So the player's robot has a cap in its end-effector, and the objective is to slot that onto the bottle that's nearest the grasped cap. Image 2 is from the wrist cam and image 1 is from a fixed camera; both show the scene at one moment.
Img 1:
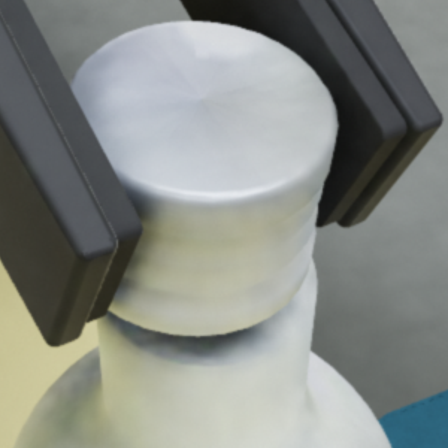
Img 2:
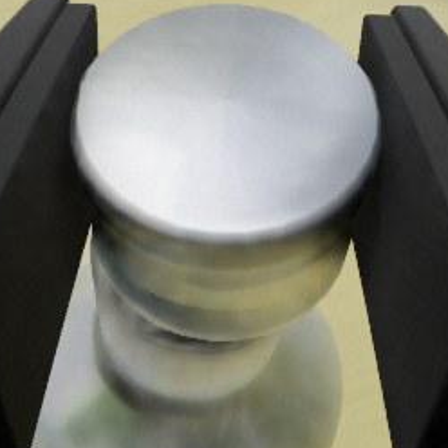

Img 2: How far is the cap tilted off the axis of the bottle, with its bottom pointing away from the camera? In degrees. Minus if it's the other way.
-1
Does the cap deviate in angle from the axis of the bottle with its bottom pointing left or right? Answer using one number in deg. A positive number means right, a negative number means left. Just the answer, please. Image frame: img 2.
+4
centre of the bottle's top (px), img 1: (204,276)
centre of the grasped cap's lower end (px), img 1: (186,242)
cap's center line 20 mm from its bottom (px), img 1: (199,115)
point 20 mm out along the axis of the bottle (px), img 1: (206,159)
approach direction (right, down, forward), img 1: [0.04, 0.74, 0.68]
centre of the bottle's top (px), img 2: (200,248)
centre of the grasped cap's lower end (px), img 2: (221,228)
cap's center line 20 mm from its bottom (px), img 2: (226,117)
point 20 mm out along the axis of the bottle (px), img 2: (213,155)
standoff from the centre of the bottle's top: 6.6 mm
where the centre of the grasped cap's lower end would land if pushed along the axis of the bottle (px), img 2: (216,255)
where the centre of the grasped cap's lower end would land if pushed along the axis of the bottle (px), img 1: (187,279)
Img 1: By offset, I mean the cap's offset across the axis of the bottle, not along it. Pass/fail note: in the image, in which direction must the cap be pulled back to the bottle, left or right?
Right
